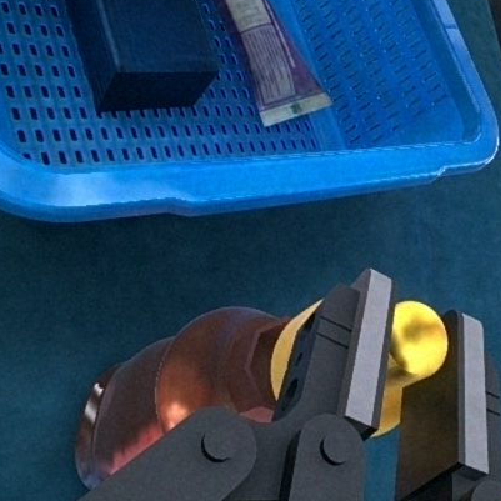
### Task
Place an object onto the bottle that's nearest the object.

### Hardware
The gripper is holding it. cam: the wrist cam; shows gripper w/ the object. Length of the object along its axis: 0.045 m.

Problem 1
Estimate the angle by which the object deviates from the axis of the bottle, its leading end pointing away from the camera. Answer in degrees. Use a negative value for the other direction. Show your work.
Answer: If it were straight, the object would be seen about 35° from end-on
It's seen about 25° from end-on
Its back end leans 35 - 25 = 10° toward the camera, so its leading end points away from the camera
Answer: 10

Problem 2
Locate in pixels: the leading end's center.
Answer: (332, 372)

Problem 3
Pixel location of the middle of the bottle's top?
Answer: (291, 366)

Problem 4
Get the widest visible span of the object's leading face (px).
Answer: 135 px

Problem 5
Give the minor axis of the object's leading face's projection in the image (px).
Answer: 120 px

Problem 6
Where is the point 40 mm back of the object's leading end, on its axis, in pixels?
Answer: (405, 342)

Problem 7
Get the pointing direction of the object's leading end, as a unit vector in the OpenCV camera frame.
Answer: [-0.45, 0.37, 0.81]

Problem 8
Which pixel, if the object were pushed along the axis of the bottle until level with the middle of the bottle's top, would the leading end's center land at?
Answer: (296, 386)

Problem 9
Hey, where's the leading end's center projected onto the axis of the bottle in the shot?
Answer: (326, 351)
